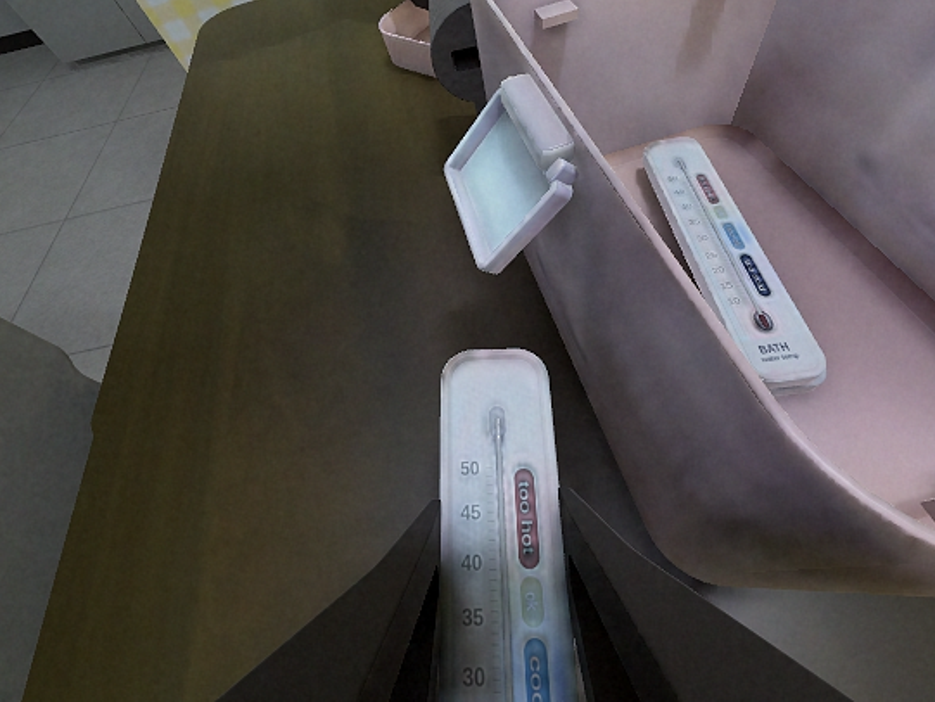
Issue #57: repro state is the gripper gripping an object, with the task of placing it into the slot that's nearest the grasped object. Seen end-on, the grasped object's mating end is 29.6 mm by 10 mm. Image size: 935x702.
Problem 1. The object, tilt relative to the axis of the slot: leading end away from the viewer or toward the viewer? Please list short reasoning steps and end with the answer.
If it were straight, the object would be seen about 64° from end-on
It's seen about 73° from end-on
Its tail end leans 73 - 64 = 9° away from the viewer, so its leading end points toward the viewer
So: toward
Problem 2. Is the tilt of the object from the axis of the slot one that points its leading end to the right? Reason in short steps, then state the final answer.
Leading end at (493, 353)
50 mm back along its center line: (501, 553)
If it were straight, that would be at (515, 553)
The difference has a component of 16.1 px to the left
At about 4.28 px/mm, that's 16.1 / 4.28 = 3.8 mm
Its tail end leans asin(3.8 / 50) = 4° that way, so its leading end points to the right
So: yes
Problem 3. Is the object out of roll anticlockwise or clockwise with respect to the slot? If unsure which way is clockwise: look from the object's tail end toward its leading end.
clockwise
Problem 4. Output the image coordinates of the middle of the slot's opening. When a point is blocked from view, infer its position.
(482, 55)
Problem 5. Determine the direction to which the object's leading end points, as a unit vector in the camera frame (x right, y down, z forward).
[-0.02, -0.91, 0.42]
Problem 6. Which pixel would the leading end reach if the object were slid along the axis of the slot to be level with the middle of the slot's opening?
(459, 59)
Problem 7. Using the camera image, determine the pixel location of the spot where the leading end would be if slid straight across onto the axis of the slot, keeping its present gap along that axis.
(532, 348)
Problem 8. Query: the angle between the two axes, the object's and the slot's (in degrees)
11 degrees
